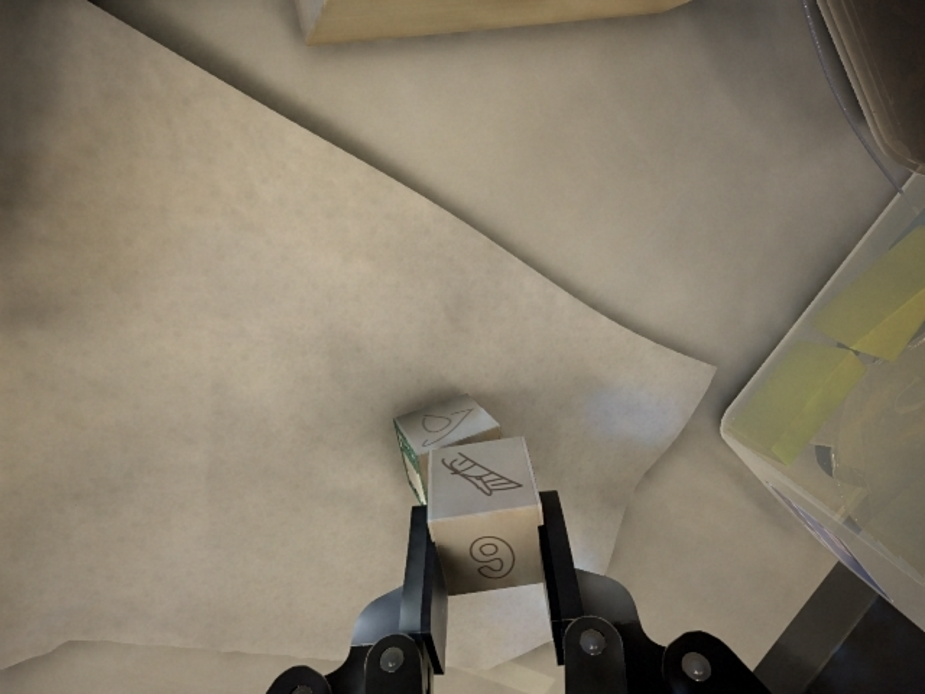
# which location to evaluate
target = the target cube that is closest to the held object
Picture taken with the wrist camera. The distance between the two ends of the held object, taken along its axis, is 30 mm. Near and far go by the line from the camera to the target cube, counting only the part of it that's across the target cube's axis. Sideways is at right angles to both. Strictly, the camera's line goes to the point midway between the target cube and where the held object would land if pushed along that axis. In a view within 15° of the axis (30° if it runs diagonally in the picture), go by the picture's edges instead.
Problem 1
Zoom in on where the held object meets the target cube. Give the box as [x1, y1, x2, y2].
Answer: [320, 300, 570, 550]
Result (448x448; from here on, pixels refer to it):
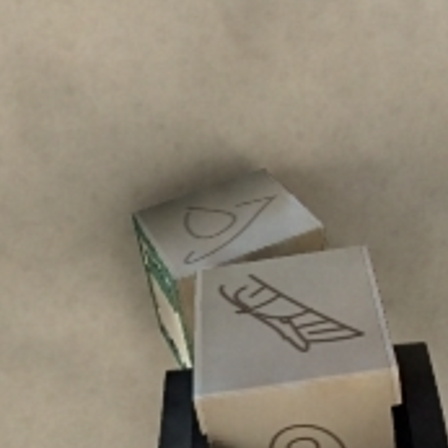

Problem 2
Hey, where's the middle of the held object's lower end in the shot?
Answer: [292, 321]

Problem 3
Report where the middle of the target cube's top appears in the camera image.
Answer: [264, 319]

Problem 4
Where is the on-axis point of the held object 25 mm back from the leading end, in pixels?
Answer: [305, 431]

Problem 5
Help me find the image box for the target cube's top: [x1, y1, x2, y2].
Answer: [173, 224, 345, 413]

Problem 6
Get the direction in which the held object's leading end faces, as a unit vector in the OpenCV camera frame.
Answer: [-0.05, -0.45, 0.89]

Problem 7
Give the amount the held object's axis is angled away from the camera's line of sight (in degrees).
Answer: 41.6°

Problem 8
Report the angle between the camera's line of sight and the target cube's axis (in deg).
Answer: 38.5°

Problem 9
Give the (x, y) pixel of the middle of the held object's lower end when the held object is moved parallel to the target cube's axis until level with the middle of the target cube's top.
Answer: [274, 299]

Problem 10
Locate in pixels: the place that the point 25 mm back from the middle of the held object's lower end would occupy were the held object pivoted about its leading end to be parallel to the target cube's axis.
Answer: [358, 404]

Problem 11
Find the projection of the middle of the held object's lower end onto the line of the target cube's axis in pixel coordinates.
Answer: [281, 341]

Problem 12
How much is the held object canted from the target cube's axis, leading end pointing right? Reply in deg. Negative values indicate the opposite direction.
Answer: 21.2

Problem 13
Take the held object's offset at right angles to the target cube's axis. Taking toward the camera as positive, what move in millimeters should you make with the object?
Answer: -2.0 mm

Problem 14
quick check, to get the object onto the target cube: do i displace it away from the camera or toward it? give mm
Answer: away from the camera, 2.0 mm

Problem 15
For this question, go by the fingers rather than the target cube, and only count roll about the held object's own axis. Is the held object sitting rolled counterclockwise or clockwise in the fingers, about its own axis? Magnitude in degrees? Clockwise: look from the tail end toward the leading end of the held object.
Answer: Counterclockwise, 0.5°

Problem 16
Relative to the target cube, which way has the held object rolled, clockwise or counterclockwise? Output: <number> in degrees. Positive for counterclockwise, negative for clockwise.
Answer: 0.3

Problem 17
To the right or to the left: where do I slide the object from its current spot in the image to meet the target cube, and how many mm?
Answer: To the left, 3.7 mm

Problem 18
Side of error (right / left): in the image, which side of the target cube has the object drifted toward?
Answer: Right

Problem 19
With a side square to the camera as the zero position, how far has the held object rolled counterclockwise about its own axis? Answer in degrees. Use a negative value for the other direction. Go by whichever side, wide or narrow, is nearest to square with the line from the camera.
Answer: 2.3
